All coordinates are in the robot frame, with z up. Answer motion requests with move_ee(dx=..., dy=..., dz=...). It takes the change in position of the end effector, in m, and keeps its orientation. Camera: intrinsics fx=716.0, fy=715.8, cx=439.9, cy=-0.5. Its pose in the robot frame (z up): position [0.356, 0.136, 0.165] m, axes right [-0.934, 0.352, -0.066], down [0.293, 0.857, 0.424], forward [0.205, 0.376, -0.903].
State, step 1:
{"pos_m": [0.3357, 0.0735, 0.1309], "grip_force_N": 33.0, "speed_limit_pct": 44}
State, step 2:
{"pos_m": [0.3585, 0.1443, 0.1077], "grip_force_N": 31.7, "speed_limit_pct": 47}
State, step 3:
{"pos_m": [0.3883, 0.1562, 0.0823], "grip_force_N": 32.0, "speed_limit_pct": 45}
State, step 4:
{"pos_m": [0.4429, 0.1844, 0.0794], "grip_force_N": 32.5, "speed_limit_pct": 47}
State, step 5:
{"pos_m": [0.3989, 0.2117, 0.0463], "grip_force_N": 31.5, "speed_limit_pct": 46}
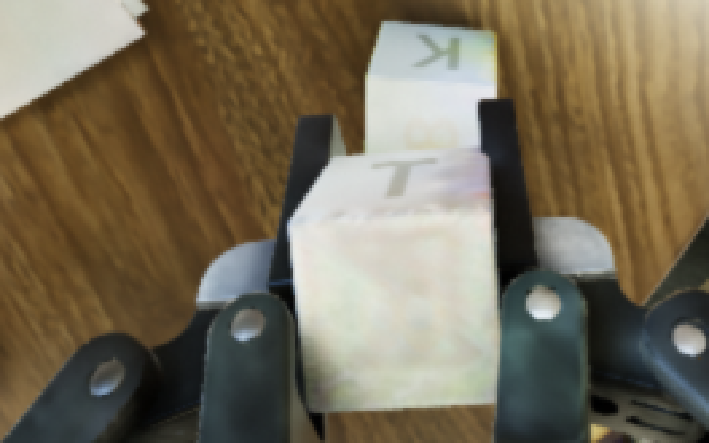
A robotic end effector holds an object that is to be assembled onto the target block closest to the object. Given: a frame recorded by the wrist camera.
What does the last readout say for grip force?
31.5 N
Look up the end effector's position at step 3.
[0.3883, 0.1562, 0.0823]
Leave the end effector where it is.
move_ee(dx=0.0000, dy=0.0000, dz=0.0000)
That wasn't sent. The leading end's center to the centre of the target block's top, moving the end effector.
move_ee(dx=0.0019, dy=0.0034, dz=-0.0335)
